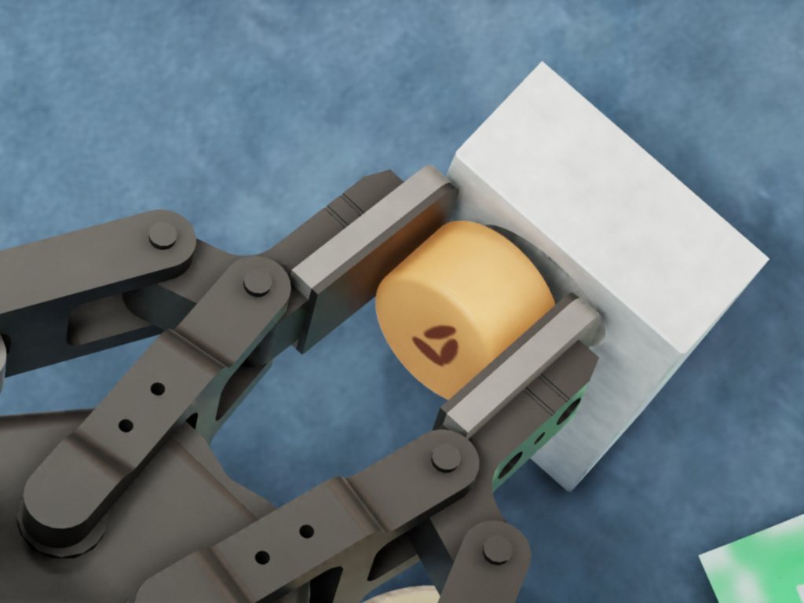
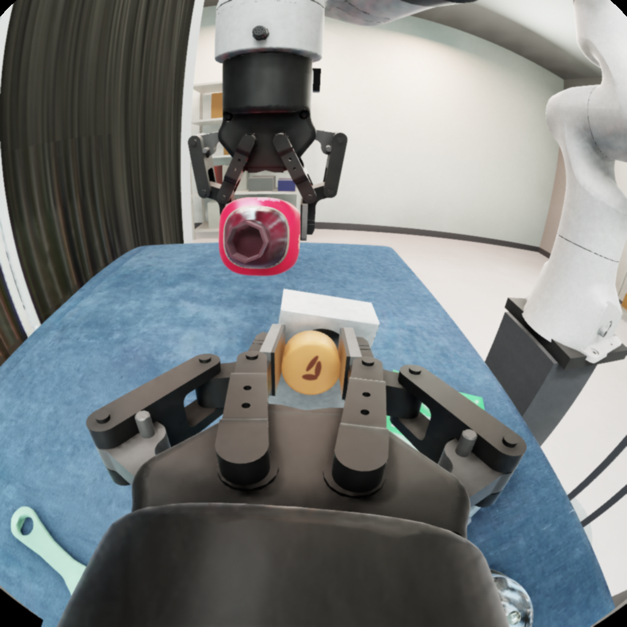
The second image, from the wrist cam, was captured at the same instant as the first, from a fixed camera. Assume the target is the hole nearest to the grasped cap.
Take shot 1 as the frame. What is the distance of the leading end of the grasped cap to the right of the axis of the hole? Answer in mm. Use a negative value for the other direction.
-5.9
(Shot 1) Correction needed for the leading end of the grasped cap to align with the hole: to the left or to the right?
Right
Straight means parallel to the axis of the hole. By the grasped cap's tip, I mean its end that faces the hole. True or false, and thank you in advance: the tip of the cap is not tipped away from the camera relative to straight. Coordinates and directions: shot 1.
False
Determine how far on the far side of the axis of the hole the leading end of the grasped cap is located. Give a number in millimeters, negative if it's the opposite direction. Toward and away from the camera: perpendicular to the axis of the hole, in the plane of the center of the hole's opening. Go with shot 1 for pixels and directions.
-0.5
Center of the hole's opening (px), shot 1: (539,285)
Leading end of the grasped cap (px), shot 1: (495,287)
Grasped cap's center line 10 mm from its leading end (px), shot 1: (461,318)
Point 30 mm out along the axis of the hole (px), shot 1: (435,399)
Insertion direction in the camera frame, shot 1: [0.66, -0.70, 0.29]
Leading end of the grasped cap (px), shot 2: (310,356)
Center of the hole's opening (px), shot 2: (320,351)
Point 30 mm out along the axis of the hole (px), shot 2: (323,388)
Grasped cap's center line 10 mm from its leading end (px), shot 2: (310,363)
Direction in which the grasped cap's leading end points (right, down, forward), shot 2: [-0.02, -0.26, 0.97]
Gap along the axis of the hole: 6.4 mm
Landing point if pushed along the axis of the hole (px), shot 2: (310,349)
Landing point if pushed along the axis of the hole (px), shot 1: (517,264)
